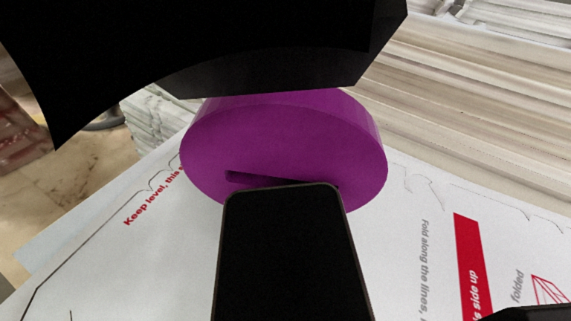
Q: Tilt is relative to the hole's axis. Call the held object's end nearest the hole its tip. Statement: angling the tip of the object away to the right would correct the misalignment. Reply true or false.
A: true
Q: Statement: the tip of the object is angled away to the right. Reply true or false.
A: false
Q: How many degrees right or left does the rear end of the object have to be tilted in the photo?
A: 9.6° left.
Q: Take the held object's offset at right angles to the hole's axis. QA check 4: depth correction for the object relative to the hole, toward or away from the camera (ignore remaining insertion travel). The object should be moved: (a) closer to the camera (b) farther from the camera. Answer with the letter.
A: b
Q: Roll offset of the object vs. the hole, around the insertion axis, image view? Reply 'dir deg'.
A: ccw 10.1
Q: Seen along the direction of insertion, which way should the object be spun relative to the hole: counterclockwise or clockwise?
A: It should be spun clockwise.
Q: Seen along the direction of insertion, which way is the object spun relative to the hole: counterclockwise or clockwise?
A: It's spun counterclockwise.
